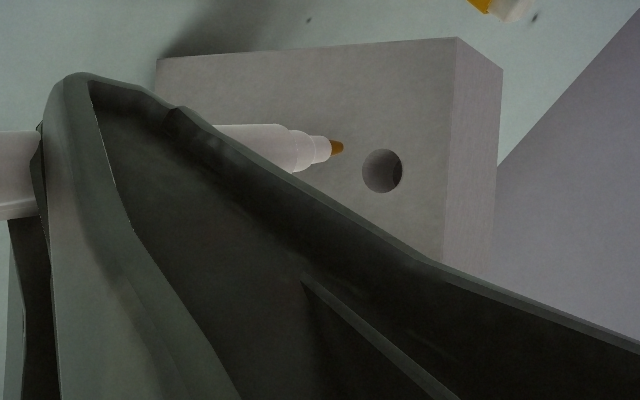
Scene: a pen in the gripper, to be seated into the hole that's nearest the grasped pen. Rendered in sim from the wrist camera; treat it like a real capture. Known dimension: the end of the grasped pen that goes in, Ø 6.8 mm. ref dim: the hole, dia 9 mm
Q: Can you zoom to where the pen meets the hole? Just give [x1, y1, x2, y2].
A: [230, 60, 450, 280]
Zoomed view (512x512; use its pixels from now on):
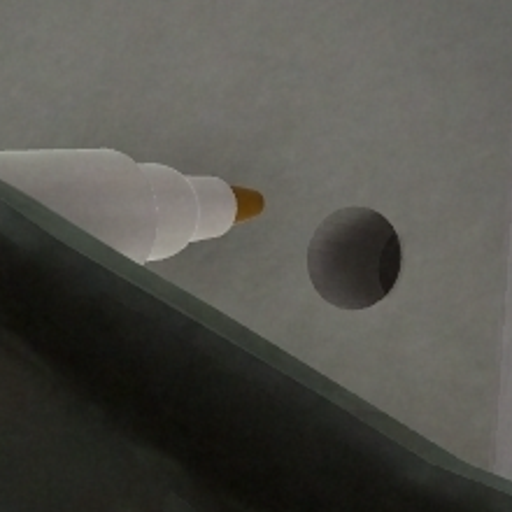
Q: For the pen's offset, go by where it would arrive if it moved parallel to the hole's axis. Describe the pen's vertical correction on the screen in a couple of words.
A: Move it down
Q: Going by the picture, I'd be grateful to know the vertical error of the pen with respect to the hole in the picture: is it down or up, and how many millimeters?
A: Up, 3.0 mm
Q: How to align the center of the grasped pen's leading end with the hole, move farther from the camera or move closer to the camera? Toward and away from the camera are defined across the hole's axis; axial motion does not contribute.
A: closer
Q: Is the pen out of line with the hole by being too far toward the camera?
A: No
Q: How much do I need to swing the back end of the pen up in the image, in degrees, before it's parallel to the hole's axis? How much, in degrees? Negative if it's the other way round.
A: 9
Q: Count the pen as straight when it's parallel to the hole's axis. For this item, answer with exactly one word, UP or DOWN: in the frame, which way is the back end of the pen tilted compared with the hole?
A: DOWN
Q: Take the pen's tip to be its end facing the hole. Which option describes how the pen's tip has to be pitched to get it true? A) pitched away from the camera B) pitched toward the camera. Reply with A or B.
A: A
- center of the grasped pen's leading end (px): [255, 203]
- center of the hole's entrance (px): [353, 258]
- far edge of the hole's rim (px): [307, 250]
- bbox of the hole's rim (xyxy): [306, 205, 401, 310]
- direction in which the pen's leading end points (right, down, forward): [0.60, -0.11, 0.79]
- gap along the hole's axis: 16.8 mm
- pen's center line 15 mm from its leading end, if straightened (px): [146, 182]
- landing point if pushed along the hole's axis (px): [351, 221]
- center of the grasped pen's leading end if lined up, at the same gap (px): [257, 244]
